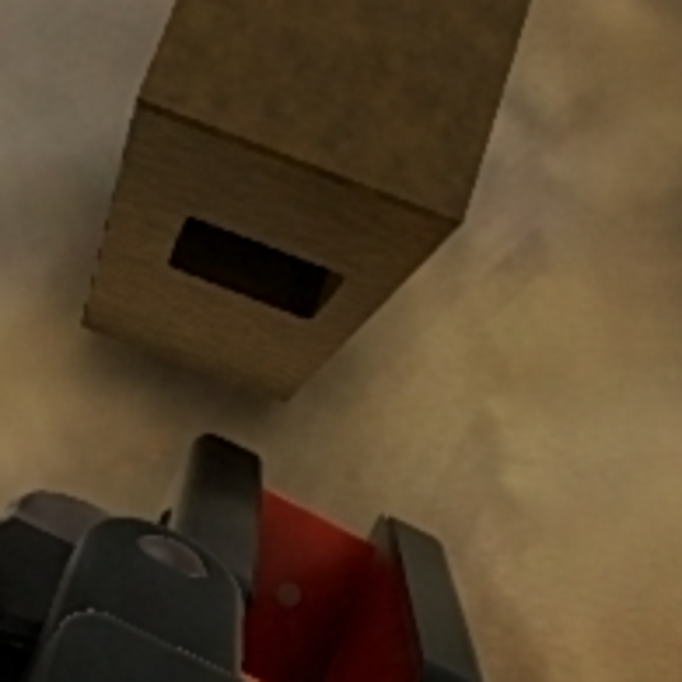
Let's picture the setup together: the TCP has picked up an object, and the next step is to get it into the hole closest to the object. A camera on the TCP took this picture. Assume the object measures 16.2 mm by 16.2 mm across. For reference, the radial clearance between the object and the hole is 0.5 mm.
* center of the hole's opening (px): [251, 270]
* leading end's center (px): [289, 516]
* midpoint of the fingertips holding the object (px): [276, 572]
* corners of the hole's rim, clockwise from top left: [186, 214], [348, 276], [310, 321], [165, 265]
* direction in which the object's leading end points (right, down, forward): [0.42, -0.85, 0.34]
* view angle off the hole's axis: 70 degrees
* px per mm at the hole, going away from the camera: 3.2
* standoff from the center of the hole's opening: 22.5 mm
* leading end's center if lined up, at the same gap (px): [179, 472]
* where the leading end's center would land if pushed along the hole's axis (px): [355, 312]
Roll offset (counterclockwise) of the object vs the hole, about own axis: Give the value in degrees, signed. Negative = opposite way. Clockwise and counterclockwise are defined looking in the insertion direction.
-11
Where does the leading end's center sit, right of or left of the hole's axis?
right
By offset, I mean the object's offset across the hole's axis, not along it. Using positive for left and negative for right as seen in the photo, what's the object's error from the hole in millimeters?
-11.6 mm
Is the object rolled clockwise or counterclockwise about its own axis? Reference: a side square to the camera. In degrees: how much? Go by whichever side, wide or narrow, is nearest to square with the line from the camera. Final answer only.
19 degrees clockwise
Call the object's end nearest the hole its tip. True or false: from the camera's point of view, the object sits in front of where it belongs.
False
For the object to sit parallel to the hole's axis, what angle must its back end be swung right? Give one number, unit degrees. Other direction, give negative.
4
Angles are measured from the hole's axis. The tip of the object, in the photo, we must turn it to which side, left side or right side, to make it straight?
left
